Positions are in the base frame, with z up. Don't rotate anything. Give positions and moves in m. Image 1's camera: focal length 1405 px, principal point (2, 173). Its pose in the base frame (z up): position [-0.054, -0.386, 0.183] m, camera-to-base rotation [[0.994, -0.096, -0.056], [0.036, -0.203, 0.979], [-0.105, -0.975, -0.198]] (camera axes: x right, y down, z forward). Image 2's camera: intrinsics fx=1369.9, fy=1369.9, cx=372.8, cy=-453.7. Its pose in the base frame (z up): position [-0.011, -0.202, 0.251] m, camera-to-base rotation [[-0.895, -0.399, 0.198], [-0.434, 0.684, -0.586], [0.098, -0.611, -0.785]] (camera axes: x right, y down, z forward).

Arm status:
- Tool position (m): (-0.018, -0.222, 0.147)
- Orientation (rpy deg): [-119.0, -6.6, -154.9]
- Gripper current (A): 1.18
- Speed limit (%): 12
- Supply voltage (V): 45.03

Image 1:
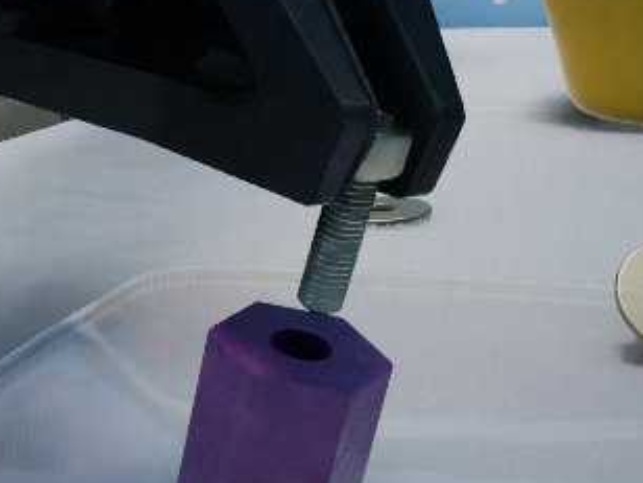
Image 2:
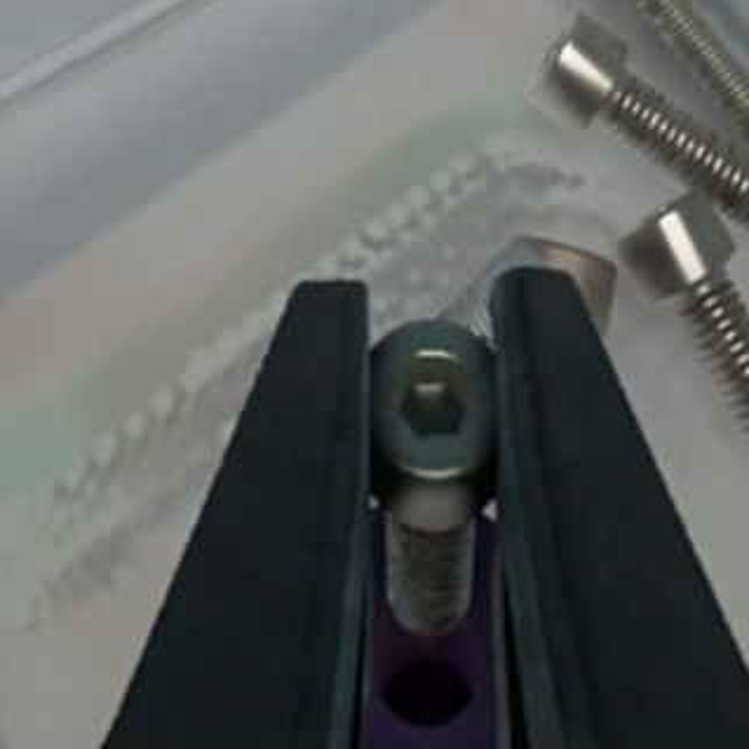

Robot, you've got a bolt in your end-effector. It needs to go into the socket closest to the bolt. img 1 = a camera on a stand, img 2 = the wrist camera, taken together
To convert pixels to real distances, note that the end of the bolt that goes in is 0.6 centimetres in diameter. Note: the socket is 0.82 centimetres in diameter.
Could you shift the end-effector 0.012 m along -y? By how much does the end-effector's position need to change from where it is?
(0.000, -0.012, 0.000)
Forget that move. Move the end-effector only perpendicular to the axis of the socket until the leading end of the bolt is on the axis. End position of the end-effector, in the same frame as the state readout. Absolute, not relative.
(-0.018, -0.220, 0.147)
